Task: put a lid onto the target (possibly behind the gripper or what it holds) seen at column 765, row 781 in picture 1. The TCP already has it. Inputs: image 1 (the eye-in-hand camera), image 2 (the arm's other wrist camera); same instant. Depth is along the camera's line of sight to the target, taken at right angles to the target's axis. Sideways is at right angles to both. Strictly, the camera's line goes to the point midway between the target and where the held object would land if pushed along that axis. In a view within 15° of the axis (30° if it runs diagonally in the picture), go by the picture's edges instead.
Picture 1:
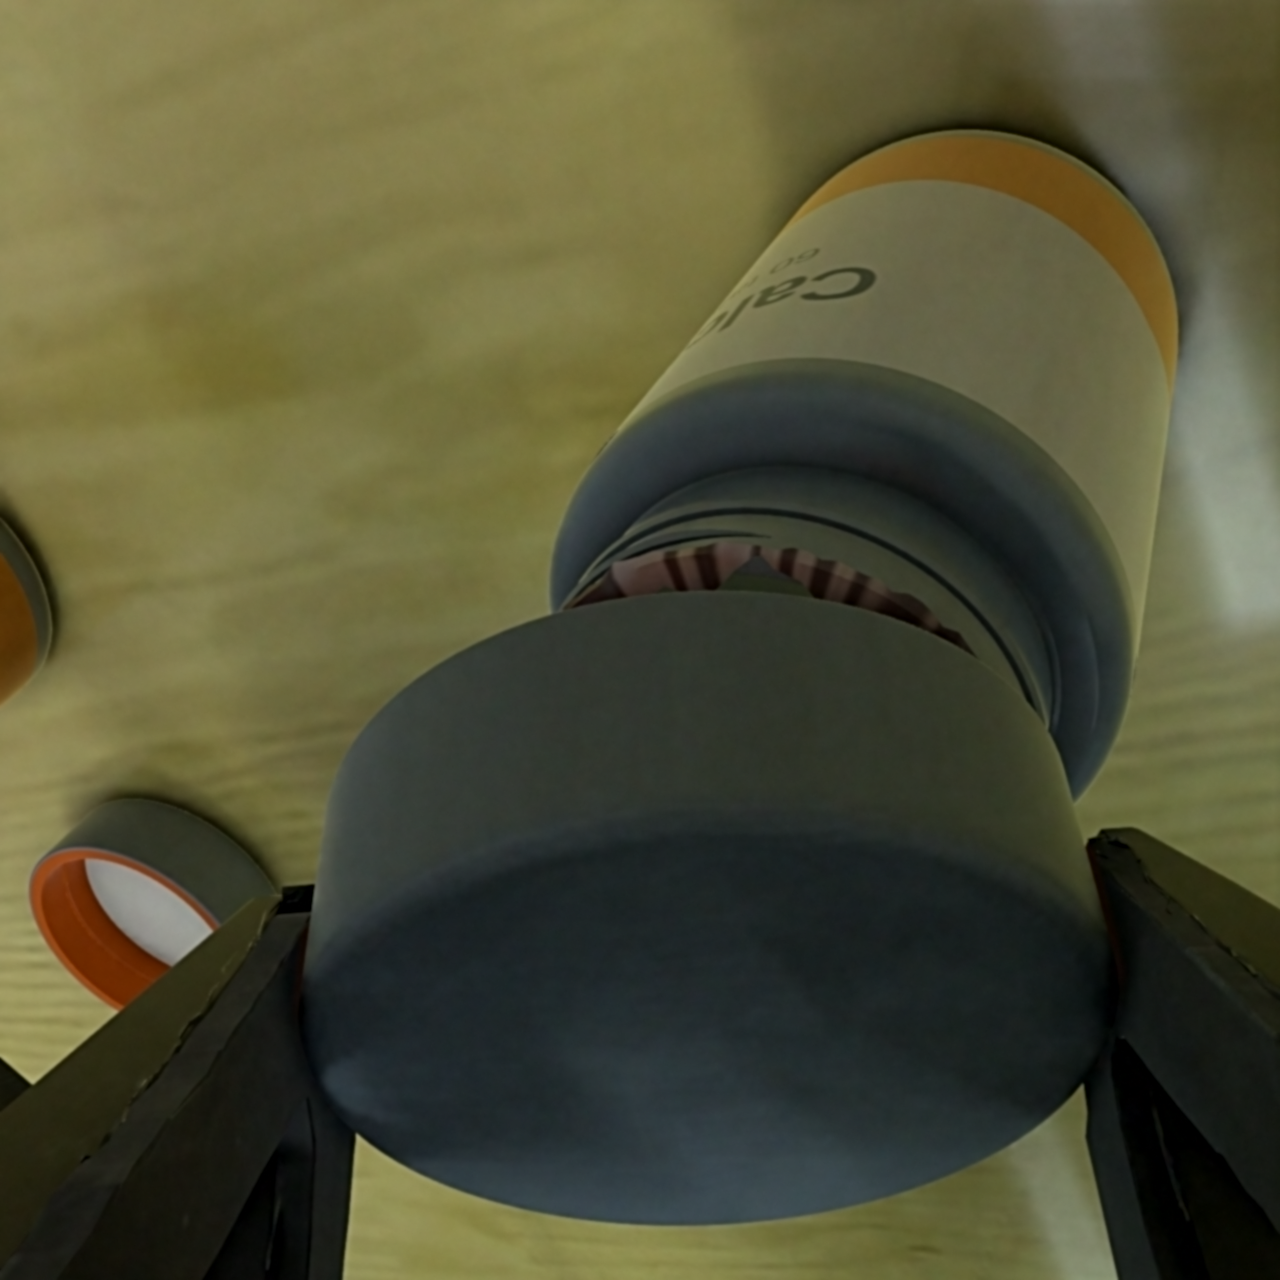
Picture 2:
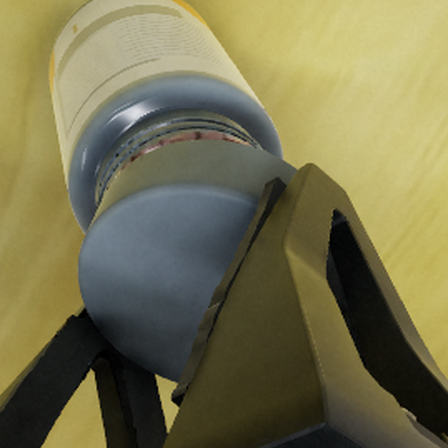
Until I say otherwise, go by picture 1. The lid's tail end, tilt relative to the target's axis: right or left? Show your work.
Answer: Leading end at [695, 851]
10 mm back along its center line: [703, 977]
If it were straight, that would be at [647, 952]
The difference has a component of 61.6 px right
At about 15.66 px/mm, that's 61.6 / 15.66 = 3.9 mm
Its tail end leans asin(3.9 / 10) = 23° that way, so its leading end points left
So: Right
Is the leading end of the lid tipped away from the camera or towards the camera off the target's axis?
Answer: Towards
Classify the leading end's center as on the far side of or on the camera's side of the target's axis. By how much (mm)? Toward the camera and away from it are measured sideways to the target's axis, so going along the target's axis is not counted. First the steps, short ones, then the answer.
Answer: Picture 1: leading end at [695, 851], target at [765, 781]
Picture 2: leading end at [218, 249], target at [193, 222]
Let g be the gap along the axis, d the offset away from picture 1's camera, and s the offset to the right in picture 1
s ≈ -2.5 mm
In picture 1 it looks 6.4 mm out along the axis: 0.66 g + 0.75 d + 0.01 s = 6.4
In picture 2 it looks 7.0 mm out along the axis: 0.54 g - 0.84 d + 0.08 s = 7.0
Solving: g = 11.3 mm, d = -1.3 mm
So: Camera's side, 1.3 mm
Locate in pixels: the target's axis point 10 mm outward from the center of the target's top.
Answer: [727, 868]
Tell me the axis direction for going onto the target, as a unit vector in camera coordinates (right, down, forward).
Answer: [0.34, -0.53, 0.78]
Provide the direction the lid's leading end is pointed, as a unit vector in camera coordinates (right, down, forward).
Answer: [-0.02, -0.71, 0.70]
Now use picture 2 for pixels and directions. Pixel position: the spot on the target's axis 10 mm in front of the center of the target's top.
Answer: [203, 246]
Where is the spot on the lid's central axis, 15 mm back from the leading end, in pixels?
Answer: [203, 296]
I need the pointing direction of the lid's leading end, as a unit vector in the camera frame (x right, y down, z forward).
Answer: [0.23, -0.63, 0.74]
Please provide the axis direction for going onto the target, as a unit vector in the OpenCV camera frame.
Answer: [-0.17, -0.56, 0.81]
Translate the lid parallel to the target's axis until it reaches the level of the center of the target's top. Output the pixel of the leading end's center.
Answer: [206, 221]
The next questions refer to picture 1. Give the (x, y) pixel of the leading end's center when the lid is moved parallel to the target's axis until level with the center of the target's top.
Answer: [741, 755]
